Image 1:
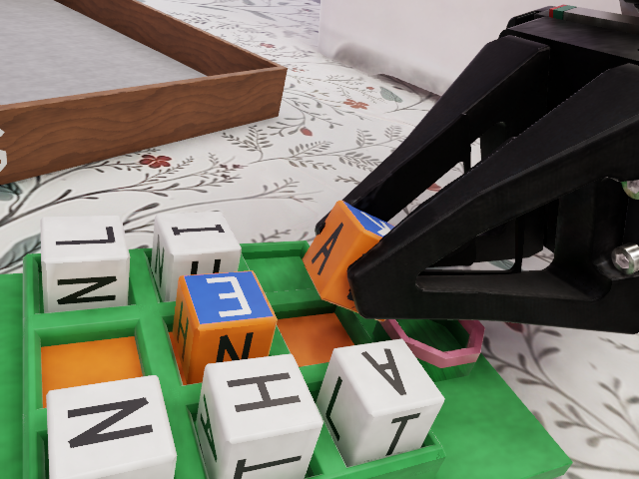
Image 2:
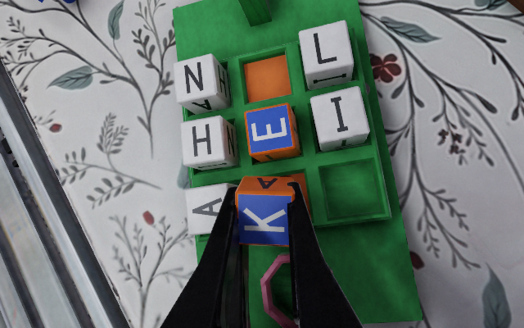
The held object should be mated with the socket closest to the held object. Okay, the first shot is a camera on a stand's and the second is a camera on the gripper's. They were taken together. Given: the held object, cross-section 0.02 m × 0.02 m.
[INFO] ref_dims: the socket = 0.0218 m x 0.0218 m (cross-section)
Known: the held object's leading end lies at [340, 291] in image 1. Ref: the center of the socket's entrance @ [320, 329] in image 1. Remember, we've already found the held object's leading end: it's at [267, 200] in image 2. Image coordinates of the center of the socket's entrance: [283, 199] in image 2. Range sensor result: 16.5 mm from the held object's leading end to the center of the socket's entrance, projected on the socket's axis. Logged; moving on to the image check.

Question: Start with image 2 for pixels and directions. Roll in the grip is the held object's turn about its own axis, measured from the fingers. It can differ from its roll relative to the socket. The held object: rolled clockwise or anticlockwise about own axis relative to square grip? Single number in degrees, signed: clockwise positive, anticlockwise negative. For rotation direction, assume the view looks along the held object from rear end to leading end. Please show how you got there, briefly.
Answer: Across its leading end, its midline runs from [242, 199] to [293, 200]
Square in the fingers, that would run from [243, 201] to [292, 198]
So it's rolled about 6° clockwise
Answer: 6
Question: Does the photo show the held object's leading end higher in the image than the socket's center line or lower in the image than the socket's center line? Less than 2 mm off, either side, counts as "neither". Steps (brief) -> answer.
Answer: Leading end at [267, 200], socket at [283, 199]
Gap along the axis ≈ 16.5 mm
Pushed straight in, it lands at [275, 200]
Its miss has a component of 1.4 px toward the bottom of the picture
Scale that way ≈ 2.25 px/mm
Offset = 1.4 / 2.25 = 0.6 mm
Answer: neither
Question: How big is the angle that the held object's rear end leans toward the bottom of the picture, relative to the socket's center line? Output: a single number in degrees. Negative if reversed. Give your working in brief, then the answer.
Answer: Leading end at [267, 200]
20 mm back along its center line: [264, 220]
If it were straight, that would be at [255, 199]
The difference has a component of 20.8 px toward the bottom of the picture
At about 3.01 px/mm, that's 20.8 / 3.01 = 6.9 mm
Its rear end leans asin(6.9 / 20) = 20° that way, so its leading end points toward the top of the picture
Answer: 20
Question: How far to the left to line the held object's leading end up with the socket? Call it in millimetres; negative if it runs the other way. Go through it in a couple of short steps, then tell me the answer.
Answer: Leading end at [267, 200], socket at [283, 199]
Gap along the axis ≈ 16.5 mm
Pushed straight in, it lands at [275, 200]
Its miss has a component of 7.9 px to the left
Scale that way ≈ 2.2 px/mm
Offset = 7.9 / 2.2 = 3.6 mm
Answer: -3.6
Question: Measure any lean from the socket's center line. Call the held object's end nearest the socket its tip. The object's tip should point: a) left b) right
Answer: b
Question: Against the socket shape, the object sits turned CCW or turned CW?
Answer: CW
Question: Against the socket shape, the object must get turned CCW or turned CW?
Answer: CCW
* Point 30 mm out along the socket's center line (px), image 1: [347, 241]
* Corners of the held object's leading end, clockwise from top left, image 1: [299, 260], [359, 285], [384, 325], [319, 300]
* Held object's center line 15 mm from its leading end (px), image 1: [371, 244]
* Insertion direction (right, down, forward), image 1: [-0.22, 0.82, 0.52]
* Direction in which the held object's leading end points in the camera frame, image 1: [-0.50, 0.83, 0.26]
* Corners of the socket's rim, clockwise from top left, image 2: [254, 177], [305, 169], [313, 222], [261, 228]
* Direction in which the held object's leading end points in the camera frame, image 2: [0.08, -0.22, 0.97]
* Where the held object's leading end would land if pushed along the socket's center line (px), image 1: [326, 338]
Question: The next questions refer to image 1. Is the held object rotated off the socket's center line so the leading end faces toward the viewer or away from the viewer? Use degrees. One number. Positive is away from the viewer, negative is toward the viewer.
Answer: -17
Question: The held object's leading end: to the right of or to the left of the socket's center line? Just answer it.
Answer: Right
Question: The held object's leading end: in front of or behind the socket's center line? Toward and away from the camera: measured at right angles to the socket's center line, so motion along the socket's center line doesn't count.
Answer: In front
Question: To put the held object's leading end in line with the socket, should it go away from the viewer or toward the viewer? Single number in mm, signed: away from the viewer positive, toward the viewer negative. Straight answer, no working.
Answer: 2.9
